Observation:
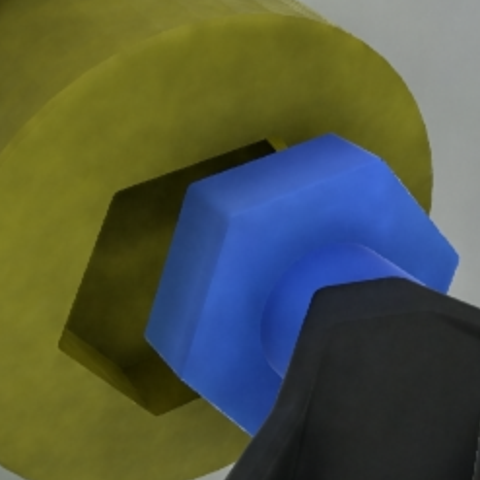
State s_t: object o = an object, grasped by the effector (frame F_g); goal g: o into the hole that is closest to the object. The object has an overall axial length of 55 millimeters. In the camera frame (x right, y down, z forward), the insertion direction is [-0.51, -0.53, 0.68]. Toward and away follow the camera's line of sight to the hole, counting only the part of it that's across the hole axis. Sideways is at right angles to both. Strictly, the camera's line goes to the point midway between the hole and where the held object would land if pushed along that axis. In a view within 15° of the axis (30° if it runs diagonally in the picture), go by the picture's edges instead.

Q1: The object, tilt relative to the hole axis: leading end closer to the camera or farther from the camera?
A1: Farther
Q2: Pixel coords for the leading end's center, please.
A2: (282, 278)
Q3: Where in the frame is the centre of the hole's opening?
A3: (213, 284)
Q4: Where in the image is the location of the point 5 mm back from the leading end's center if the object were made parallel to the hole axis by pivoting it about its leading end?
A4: (299, 295)
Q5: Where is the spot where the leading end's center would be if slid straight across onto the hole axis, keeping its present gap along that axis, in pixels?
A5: (237, 311)
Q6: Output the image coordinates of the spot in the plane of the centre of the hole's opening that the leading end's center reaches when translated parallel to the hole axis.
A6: (256, 252)
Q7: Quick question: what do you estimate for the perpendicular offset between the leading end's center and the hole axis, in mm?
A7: 8.9
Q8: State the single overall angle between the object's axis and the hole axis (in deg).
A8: 11
